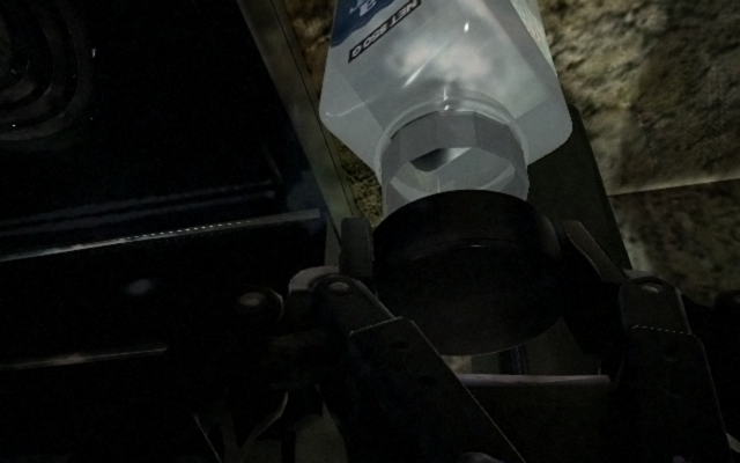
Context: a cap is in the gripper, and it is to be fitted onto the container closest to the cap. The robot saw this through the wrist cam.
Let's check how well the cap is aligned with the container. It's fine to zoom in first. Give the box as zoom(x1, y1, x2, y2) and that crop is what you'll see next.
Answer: zoom(280, 0, 670, 390)
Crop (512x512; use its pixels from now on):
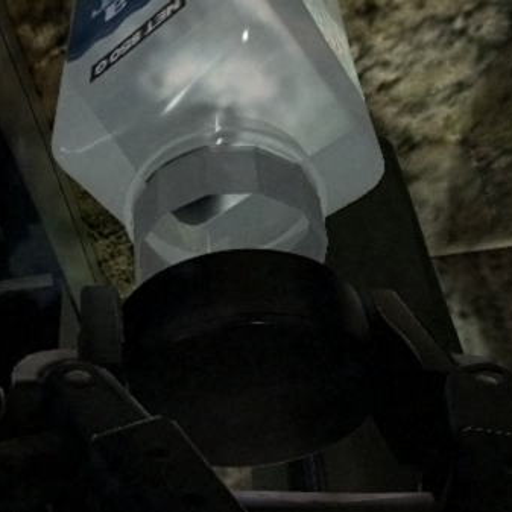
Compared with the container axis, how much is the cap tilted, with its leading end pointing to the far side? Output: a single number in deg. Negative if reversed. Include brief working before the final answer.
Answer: Leading end at (236, 333)
10 mm back along its center line: (241, 371)
If it were straight, that would be at (240, 370)
The difference has a component of 0.4 px to the far side
At about 2.69 px/mm, that's 0.4 / 2.69 = 0.1 mm
Its rear end leans asin(0.1 / 10) = 1° that way, so its leading end points to the near side
So: -1
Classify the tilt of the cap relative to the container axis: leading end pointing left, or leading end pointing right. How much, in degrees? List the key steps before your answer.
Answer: Leading end at (236, 333)
10 mm back along its center line: (241, 371)
If it were straight, that would be at (240, 370)
The difference has a component of 1.2 px right
At about 4.76 px/mm, that's 1.2 / 4.76 = 0.3 mm
Its rear end leans asin(0.3 / 10) = 2° that way, so its leading end points left
So: 2° left
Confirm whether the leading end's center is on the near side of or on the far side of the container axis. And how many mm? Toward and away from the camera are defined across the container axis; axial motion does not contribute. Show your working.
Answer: Leading end at (236, 333), container at (228, 261)
Gap along the axis ≈ 29.4 mm
Pushed straight on, it lands at (227, 239)
Its miss has a component of 21.9 px to the near side
Scale that way ≈ 2.77 px/mm
Offset = 21.9 / 2.77 = 7.9 mm
So: 7.9 mm to the near side
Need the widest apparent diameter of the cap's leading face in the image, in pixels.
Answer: 251
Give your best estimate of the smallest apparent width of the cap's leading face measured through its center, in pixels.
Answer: 152
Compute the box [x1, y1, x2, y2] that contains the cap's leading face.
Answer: [113, 247, 362, 400]
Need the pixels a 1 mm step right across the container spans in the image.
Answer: 4.0
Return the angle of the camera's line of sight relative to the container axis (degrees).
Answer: 47
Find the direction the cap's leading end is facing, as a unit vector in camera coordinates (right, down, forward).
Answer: [0.00, -0.77, 0.64]
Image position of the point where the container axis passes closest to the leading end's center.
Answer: (237, 354)
